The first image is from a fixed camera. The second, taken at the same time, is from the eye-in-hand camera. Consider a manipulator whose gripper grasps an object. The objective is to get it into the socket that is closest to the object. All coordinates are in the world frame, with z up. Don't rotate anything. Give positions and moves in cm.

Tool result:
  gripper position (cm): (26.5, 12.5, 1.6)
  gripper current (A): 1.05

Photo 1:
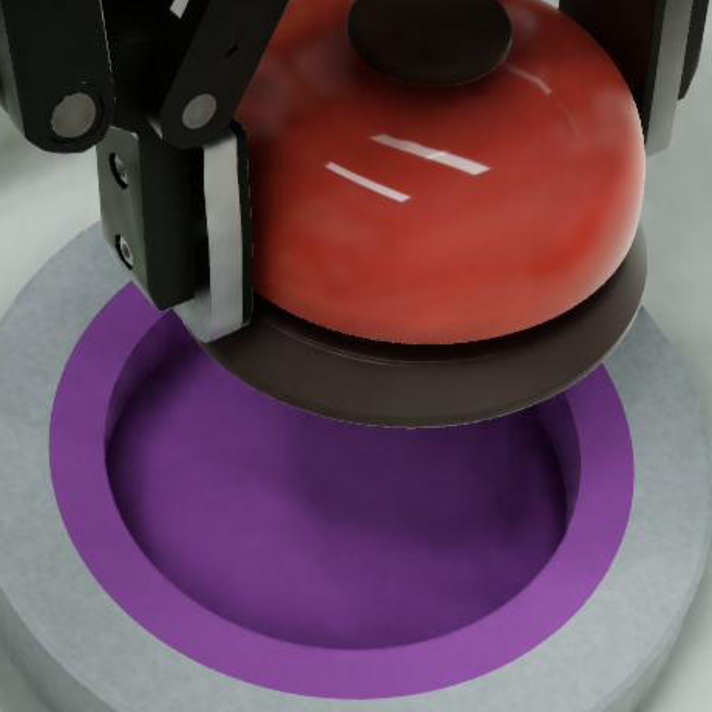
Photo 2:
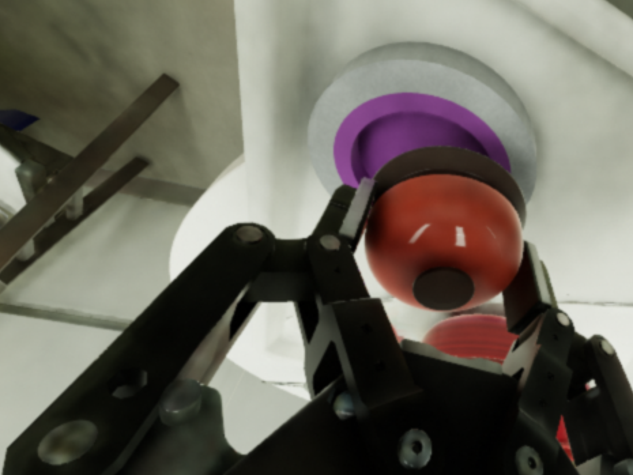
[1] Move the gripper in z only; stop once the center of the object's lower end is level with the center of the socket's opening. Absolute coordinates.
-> (26.5, 12.5, -1.2)
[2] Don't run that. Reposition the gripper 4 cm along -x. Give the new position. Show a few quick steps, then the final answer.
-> Now at (26.5, 12.5, 1.6)
Move by (-4.0, 0.0, 0.0)
x: 26.5 - 4.0 = 22.5
y: 12.5 + 0.0 = 12.5
z: 1.6 + 0.0 = 1.6
So: (22.5, 12.5, 1.6)
